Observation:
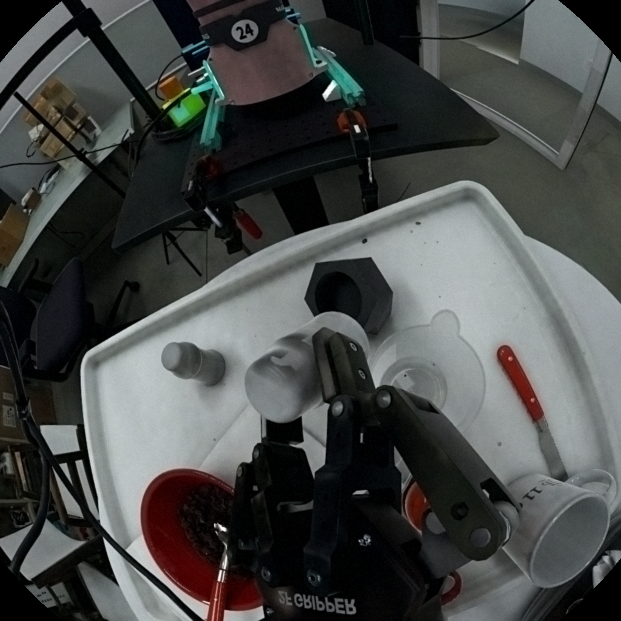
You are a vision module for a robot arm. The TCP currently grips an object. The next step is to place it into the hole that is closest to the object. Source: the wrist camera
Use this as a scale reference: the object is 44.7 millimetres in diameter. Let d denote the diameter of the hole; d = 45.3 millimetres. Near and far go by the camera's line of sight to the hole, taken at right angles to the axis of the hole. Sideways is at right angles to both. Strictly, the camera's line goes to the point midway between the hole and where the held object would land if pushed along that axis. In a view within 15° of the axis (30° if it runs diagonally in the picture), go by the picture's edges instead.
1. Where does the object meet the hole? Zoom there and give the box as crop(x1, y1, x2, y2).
crop(210, 90, 570, 450)
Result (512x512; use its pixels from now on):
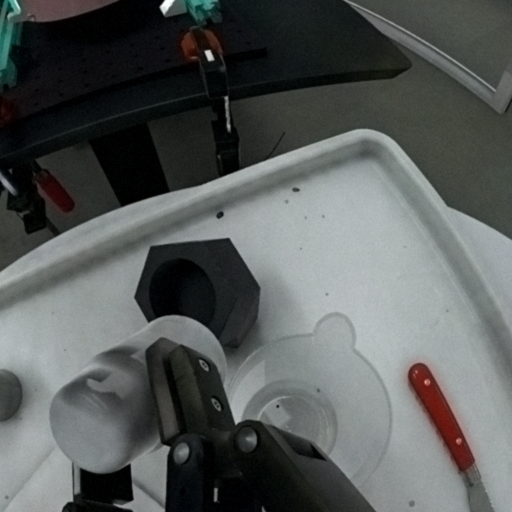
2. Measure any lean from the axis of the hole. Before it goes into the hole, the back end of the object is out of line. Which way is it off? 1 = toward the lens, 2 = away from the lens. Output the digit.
1
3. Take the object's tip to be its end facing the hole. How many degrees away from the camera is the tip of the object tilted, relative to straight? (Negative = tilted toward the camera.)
10°
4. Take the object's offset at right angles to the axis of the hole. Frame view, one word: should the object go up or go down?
up
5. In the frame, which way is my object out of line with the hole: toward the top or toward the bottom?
bottom
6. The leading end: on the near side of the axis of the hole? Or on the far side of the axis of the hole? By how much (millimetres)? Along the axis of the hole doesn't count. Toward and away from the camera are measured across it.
Near side, 18.4 mm
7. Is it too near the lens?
Yes
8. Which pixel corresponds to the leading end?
(178,364)
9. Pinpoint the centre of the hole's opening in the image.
(180,297)
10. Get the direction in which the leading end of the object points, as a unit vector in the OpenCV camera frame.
[0.48, -0.19, 0.86]
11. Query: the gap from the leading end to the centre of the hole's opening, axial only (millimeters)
48.0 mm
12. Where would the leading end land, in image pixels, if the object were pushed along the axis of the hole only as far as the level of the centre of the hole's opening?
(228,335)
